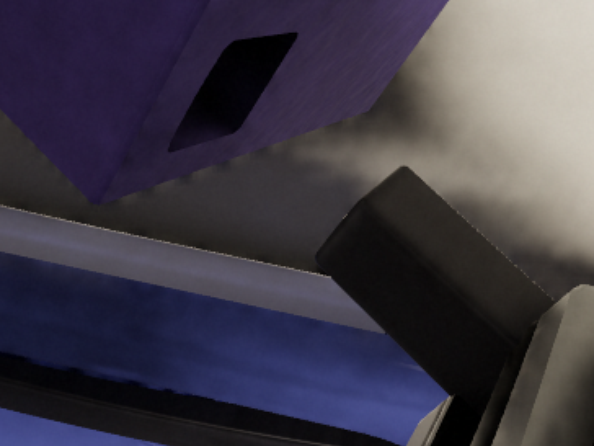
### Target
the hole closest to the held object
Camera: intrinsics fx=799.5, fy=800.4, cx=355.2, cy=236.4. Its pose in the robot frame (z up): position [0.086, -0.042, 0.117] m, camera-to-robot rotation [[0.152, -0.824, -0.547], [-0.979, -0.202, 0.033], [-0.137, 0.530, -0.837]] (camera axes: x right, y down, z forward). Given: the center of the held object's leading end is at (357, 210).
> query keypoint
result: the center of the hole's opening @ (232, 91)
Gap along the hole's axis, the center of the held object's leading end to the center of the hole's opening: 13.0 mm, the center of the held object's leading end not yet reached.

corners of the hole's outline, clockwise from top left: (226, 41), (301, 31), (237, 132), (161, 155)
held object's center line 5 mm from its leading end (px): (400, 251)
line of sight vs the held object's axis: 85°
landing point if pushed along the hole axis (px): (250, 107)
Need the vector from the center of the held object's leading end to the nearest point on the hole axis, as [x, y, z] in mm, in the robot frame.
[3.1, 0.6, 4.3]
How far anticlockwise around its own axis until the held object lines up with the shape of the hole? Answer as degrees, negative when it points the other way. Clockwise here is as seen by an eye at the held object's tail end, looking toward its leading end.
-9
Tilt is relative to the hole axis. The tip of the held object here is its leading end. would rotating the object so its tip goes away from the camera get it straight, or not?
yes
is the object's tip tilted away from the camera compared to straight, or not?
no
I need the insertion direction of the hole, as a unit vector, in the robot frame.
[0.38, 0.84, -0.39]
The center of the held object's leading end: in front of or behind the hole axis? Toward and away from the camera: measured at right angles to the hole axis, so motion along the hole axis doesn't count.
behind
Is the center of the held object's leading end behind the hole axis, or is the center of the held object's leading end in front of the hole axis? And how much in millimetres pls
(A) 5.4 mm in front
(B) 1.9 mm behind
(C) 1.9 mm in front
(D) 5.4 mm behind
D
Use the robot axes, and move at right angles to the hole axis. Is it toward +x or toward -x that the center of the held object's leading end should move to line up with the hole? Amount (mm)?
+x, 3.1 mm
